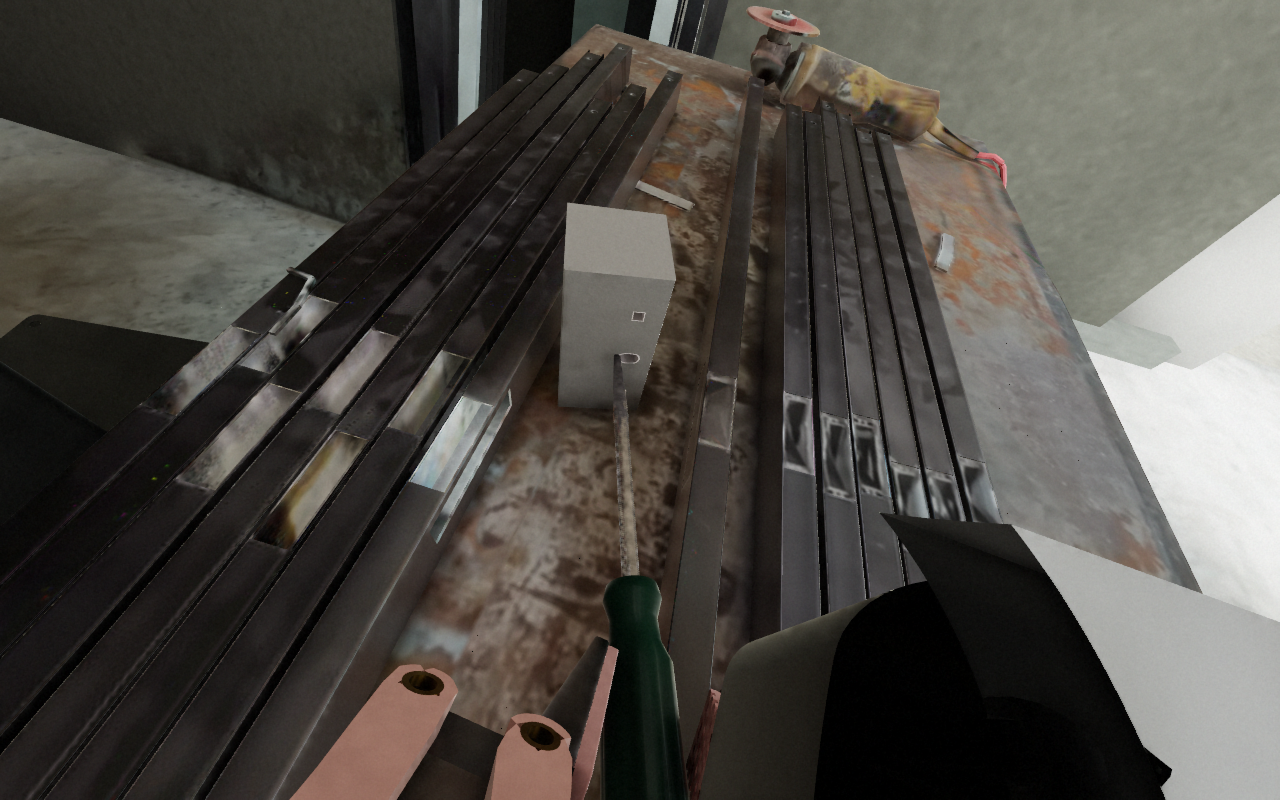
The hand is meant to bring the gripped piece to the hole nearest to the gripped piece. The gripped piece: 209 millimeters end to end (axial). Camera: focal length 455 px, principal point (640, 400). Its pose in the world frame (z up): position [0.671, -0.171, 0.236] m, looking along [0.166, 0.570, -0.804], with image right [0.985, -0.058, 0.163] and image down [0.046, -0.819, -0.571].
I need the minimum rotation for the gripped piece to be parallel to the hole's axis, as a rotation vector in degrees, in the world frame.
[13, 0, 1]
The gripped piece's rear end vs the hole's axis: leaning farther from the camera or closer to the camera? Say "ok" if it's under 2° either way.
closer
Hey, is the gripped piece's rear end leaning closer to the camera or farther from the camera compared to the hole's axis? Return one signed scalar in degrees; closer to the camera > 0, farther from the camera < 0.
13
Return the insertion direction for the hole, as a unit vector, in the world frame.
[0.00, 1.00, 0.00]
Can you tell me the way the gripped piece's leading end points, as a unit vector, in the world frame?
[0.02, 0.98, -0.22]
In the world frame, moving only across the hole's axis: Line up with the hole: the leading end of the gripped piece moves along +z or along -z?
-z
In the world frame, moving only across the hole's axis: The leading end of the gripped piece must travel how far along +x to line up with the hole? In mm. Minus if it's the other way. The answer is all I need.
6.7
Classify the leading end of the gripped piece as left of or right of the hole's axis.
left
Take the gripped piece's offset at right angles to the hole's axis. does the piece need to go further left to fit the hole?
no
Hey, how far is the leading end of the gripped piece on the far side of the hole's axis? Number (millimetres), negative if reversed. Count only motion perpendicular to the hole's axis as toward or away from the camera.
-4.2
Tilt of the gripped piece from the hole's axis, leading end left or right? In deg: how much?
left, 1°
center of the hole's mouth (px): (628, 358)
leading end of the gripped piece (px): (617, 354)
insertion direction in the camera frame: [-0.06, -0.82, 0.57]
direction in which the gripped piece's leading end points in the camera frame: [-0.07, -0.67, 0.74]
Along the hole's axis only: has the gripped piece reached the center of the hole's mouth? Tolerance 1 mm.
yes
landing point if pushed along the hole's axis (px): (617, 353)
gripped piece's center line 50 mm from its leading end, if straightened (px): (620, 436)
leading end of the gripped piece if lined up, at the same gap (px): (628, 359)
